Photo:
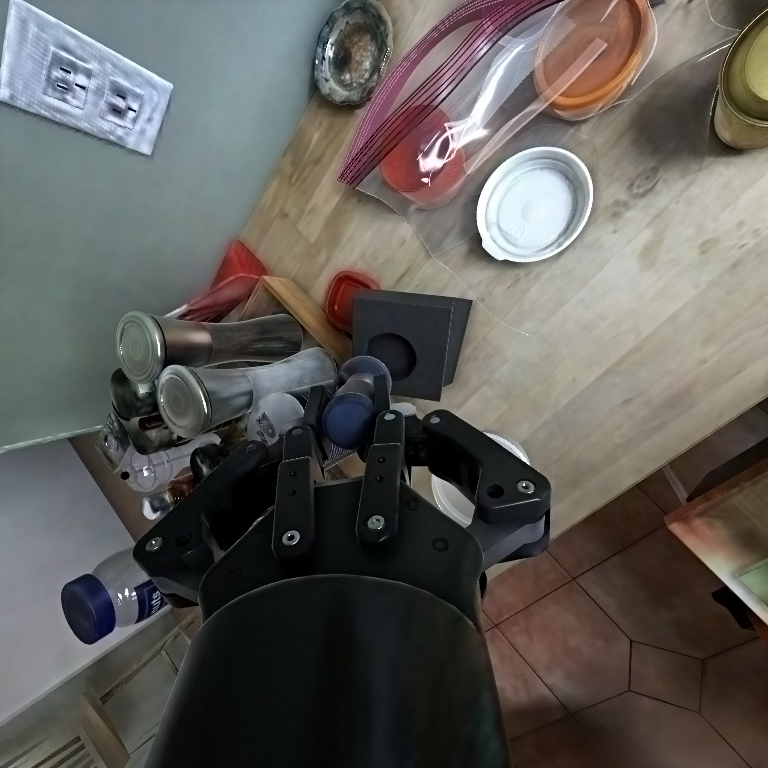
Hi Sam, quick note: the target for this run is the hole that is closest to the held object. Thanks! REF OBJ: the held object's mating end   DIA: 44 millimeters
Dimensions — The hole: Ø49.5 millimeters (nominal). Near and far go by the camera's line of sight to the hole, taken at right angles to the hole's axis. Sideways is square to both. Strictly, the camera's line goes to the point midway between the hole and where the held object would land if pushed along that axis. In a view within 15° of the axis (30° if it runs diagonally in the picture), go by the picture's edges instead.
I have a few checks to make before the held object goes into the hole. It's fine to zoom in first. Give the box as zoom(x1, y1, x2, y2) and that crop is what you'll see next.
zoom(230, 270, 540, 580)
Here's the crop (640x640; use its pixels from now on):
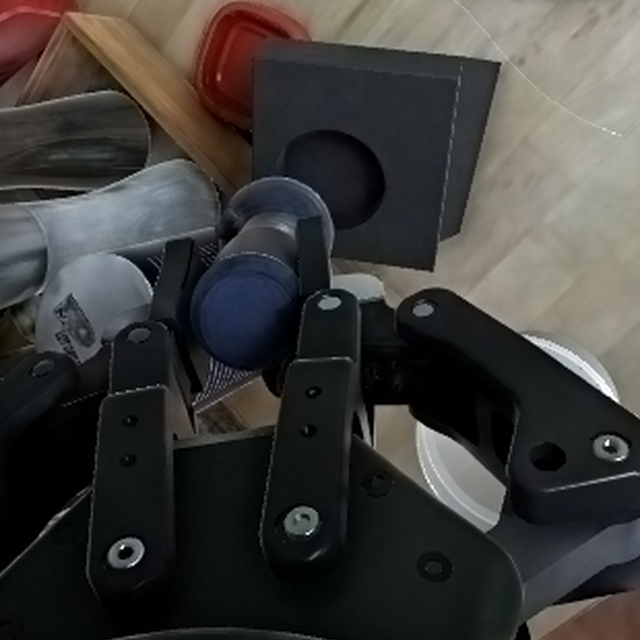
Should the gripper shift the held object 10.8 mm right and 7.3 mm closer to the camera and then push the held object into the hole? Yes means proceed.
No. Tilt the held object's tail end 26° farther from the camera, pivoting on its leading end. Then make that move, and slide it straight in.
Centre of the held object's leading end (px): (279, 229)
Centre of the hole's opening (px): (329, 181)
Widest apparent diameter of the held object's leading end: 105 px
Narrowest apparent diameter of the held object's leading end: 102 px
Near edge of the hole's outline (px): (352, 135)
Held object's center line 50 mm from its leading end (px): (271, 248)
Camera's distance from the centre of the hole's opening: 35.8 cm
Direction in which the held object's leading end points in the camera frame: [0.00, -0.14, 0.99]
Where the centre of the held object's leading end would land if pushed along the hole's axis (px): (301, 184)
